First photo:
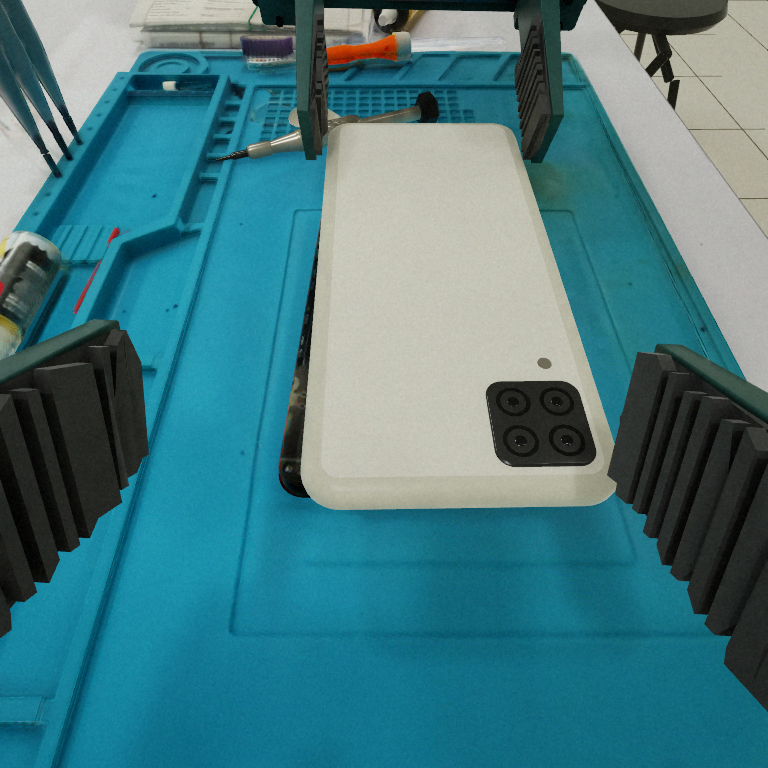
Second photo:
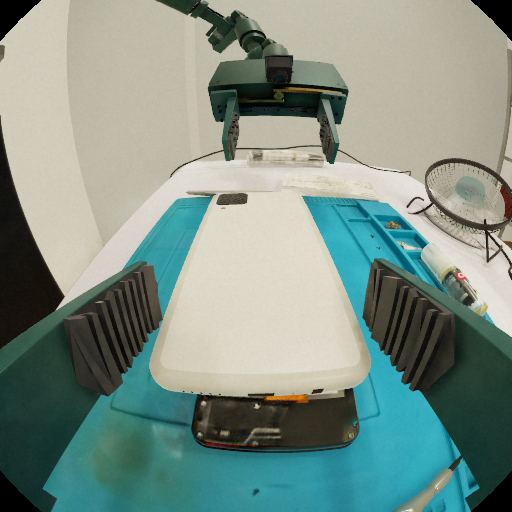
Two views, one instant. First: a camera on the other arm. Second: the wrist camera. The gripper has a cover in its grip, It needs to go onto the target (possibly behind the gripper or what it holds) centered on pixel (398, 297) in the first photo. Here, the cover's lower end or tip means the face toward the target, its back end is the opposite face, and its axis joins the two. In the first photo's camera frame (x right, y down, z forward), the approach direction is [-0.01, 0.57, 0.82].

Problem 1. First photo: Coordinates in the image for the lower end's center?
(435, 270)
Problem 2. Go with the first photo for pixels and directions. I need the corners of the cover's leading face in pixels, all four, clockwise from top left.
(329, 137), (509, 137), (623, 507), (299, 512)
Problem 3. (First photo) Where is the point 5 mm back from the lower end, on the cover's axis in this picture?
(436, 258)
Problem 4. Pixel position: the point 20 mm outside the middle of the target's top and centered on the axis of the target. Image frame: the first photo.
(400, 259)
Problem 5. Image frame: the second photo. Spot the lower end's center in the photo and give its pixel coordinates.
(258, 251)
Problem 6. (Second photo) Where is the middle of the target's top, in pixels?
(276, 306)
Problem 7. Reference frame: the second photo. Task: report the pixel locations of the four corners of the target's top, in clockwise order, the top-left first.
(233, 237), (316, 238), (363, 441), (186, 440)
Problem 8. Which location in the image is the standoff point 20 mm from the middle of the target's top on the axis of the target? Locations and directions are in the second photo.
(278, 282)
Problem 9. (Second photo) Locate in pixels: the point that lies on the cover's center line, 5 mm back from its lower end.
(258, 244)
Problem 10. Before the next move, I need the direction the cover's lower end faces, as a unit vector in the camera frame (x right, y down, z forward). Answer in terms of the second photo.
[0.01, 0.82, 0.58]
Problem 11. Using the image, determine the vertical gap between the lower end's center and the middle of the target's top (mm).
29 mm
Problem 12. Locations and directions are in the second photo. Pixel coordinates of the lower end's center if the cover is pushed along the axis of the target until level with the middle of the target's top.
(258, 288)
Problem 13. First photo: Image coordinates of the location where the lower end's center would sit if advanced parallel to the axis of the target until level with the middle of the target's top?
(427, 328)
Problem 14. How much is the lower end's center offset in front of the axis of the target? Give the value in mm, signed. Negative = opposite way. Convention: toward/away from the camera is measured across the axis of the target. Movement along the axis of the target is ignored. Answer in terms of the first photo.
15
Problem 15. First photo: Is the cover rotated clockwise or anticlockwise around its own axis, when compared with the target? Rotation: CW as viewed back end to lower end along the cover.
Anticlockwise
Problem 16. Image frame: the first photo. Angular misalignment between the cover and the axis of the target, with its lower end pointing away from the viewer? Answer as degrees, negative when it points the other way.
0
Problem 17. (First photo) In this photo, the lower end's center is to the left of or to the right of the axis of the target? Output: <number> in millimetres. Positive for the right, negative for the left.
12
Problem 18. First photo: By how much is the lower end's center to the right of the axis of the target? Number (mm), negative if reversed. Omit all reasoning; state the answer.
12
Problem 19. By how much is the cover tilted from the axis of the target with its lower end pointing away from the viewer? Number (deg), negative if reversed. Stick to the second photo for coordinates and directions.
0
